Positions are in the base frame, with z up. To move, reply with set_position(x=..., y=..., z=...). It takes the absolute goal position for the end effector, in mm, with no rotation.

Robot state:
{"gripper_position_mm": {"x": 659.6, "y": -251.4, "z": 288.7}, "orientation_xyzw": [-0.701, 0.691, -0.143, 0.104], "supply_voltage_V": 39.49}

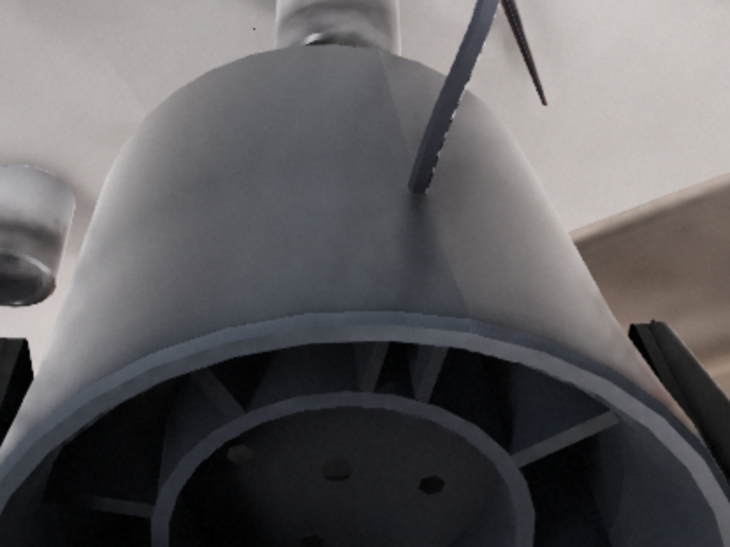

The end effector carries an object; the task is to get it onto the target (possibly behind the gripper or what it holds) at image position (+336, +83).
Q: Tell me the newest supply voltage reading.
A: 39.49 V
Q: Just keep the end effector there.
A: set_position(x=659.6, y=-251.4, z=288.7)
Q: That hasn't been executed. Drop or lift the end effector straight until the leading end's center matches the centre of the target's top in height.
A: set_position(x=659.6, y=-251.4, z=261.0)
